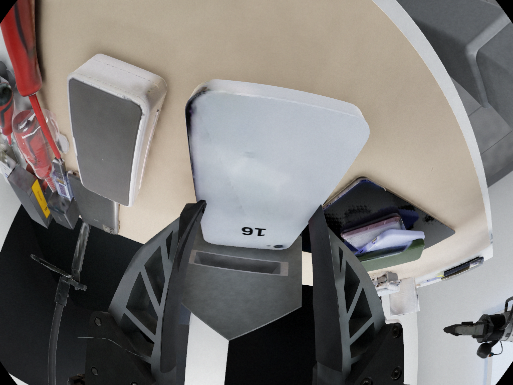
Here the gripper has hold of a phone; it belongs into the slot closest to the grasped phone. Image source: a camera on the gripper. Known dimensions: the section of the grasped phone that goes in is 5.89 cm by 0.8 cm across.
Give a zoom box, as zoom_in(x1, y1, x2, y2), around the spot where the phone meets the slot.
zoom_in(110, 20, 400, 310)
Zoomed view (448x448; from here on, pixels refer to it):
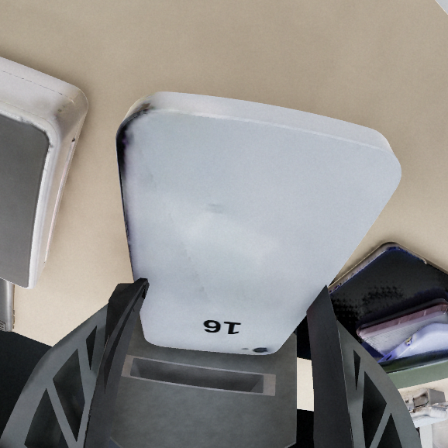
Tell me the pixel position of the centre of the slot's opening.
(197, 376)
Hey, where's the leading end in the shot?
(210, 343)
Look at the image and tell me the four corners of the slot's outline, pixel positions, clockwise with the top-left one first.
(133, 357), (263, 374), (263, 393), (129, 375)
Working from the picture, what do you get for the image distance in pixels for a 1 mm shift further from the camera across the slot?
2.1
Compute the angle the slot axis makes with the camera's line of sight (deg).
16 deg
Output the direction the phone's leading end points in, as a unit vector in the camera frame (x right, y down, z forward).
[-0.14, 0.56, 0.81]
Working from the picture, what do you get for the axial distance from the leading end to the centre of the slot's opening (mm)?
2.4 mm
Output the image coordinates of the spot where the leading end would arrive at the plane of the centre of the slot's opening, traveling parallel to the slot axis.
(210, 345)
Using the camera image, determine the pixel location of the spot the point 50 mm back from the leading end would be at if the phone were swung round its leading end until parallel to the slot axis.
(224, 286)
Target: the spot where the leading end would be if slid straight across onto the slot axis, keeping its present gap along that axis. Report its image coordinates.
(197, 375)
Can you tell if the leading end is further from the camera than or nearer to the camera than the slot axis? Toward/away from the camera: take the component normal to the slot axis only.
Further
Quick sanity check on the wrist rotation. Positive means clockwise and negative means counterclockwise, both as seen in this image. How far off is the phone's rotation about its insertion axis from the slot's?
-3°
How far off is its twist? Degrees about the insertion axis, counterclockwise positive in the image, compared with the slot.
+3
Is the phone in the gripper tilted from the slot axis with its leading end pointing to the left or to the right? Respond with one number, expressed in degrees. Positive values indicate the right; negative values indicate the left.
-1
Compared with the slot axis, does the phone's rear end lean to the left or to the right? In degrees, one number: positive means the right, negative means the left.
1
